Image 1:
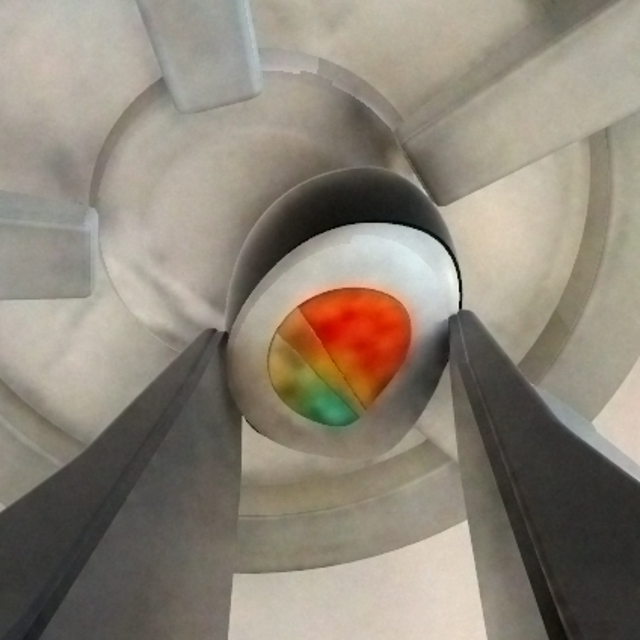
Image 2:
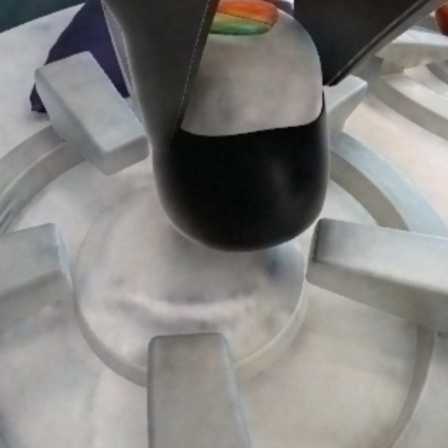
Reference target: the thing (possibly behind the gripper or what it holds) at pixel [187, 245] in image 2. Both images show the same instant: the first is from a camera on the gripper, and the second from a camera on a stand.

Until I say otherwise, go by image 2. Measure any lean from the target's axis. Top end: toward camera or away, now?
away
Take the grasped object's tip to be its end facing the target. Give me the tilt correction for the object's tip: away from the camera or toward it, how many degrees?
Away from the camera, 4°
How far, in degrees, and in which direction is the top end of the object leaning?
4° to the left
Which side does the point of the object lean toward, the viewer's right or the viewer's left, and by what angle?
The viewer's right, 4°
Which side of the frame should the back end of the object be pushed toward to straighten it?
Right
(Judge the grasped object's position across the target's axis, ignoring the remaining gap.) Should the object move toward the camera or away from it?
toward
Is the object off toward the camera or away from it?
away
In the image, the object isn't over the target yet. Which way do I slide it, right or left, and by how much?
Left, 9.4 mm
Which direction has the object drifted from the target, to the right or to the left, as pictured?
It has drifted to the right.
